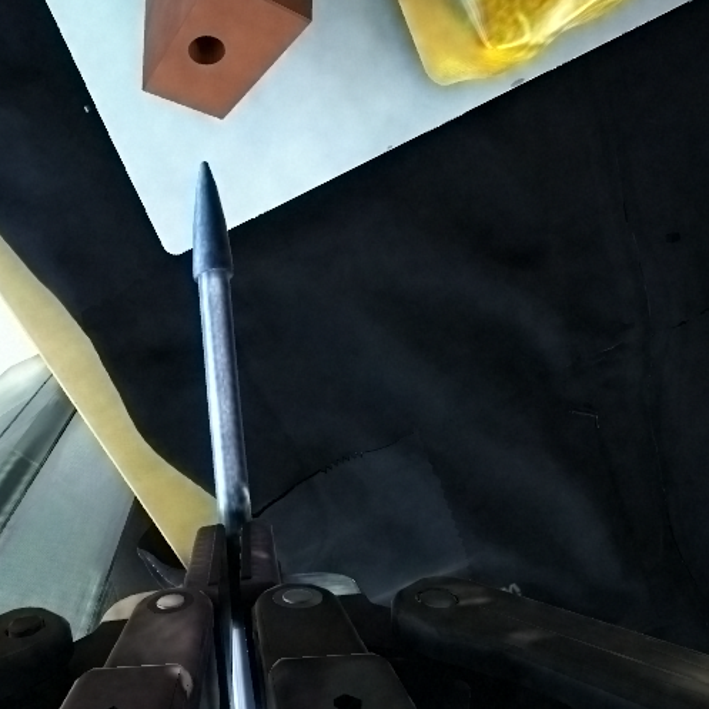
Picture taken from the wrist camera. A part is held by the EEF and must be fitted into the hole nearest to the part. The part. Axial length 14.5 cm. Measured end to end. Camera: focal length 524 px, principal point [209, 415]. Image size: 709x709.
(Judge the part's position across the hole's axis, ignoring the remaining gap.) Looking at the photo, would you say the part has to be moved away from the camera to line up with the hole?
No
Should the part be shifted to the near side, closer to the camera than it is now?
Yes
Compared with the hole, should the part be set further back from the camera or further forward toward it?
Further forward
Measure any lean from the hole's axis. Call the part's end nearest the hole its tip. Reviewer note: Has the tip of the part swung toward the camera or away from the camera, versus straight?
The tip has swung 4° away from the camera.
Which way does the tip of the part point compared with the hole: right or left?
Left
